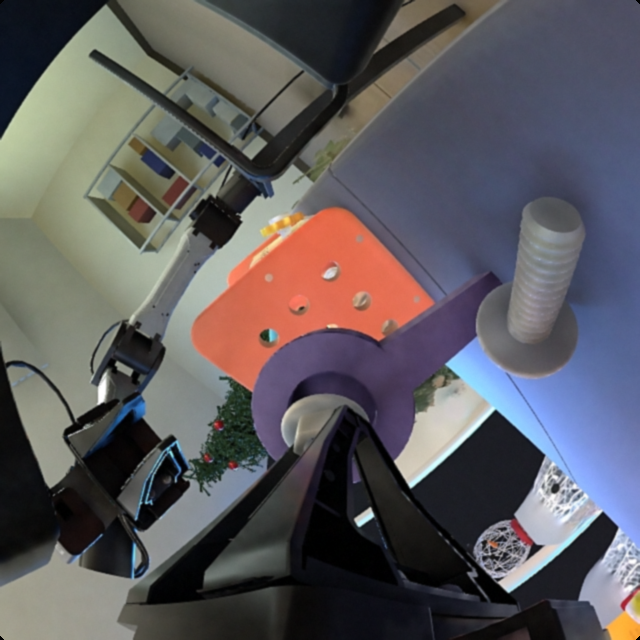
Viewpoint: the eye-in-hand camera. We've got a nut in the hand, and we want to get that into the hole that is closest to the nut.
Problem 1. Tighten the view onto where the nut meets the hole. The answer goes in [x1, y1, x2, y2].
[230, 350, 380, 500]
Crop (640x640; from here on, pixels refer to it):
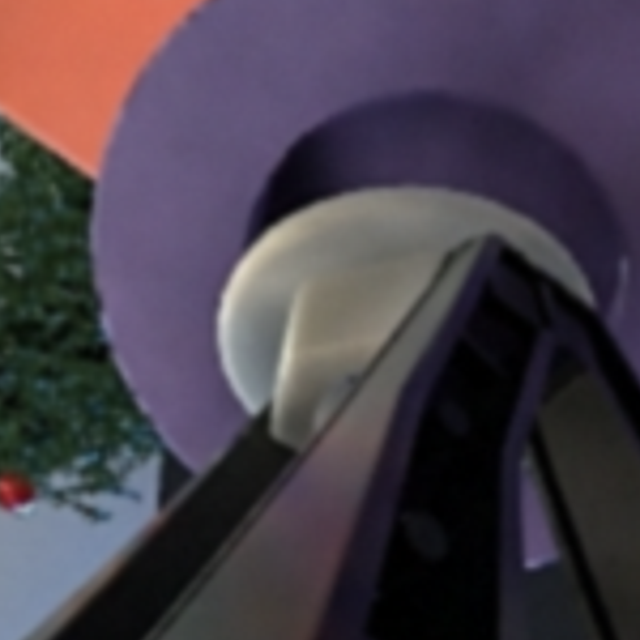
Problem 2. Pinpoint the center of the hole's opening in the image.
(431, 277)
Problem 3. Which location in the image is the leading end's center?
(408, 332)
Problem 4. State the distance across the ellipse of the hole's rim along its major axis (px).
384
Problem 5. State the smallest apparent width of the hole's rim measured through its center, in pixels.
353
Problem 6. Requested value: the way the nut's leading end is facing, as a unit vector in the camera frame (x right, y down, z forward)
[0.03, -0.37, 0.93]
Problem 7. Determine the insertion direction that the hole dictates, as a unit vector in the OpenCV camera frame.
[0.13, -0.04, 0.99]
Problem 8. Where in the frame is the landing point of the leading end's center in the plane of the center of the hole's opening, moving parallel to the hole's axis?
(419, 296)
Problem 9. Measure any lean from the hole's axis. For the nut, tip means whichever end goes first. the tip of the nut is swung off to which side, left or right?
left
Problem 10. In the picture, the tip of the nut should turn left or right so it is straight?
right
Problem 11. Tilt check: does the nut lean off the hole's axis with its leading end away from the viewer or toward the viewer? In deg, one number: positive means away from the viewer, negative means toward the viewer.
-18
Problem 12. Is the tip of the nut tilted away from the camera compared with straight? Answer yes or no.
no
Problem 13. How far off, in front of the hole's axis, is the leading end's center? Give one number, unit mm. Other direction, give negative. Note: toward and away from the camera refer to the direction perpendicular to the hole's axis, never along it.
-2.2
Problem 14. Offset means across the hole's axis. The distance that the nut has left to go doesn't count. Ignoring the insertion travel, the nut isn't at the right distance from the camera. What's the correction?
Bring it closer to the camera.
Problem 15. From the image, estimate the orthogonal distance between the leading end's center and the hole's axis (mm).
2.3
